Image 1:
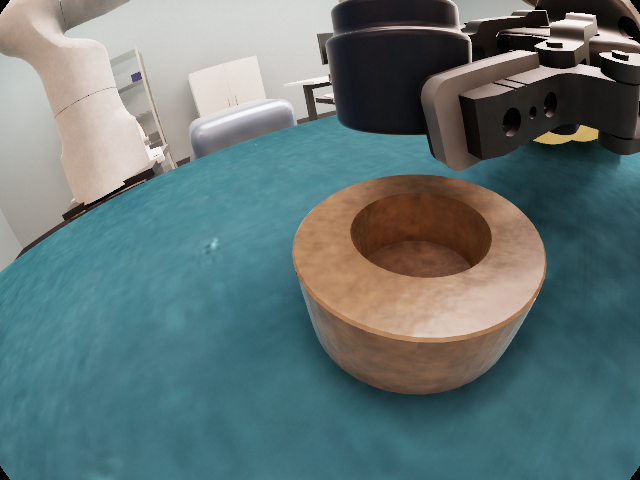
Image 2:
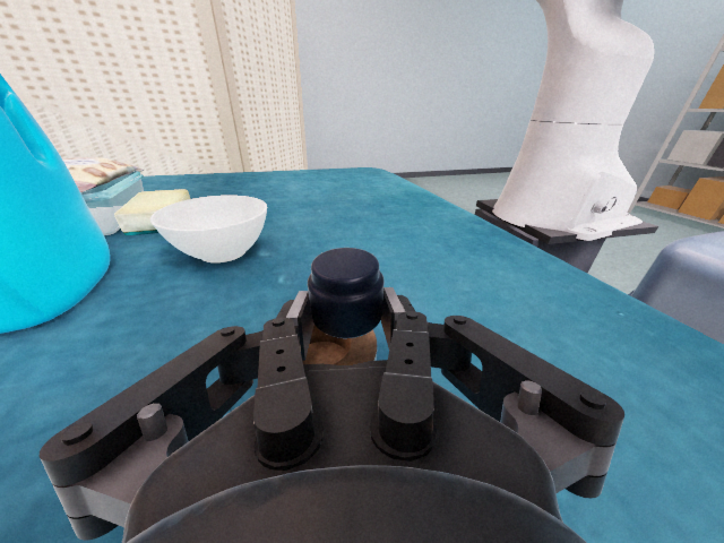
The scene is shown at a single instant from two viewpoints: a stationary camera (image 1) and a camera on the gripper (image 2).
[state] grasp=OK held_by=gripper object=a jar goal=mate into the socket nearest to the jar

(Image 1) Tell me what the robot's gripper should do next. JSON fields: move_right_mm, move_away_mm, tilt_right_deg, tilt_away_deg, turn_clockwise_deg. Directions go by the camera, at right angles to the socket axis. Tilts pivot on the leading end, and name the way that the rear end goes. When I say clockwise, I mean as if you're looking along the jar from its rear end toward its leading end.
{"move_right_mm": 4.9, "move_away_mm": -18.0, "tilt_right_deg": -1, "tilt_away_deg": 1, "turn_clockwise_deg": 0}
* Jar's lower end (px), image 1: (404,118)
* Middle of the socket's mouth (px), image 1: (421,226)
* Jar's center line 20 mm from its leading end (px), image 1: (399,52)
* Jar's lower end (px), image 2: (347,314)
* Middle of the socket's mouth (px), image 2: (319,341)
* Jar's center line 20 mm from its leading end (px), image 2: (346,285)
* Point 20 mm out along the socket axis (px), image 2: (317,317)
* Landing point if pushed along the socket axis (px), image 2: (347,346)
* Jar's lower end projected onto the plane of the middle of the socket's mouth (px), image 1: (406,195)
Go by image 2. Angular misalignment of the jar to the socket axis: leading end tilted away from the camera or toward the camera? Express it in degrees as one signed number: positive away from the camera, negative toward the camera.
1
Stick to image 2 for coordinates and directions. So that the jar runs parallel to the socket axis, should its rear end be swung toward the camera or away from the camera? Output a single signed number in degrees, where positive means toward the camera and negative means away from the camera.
-1
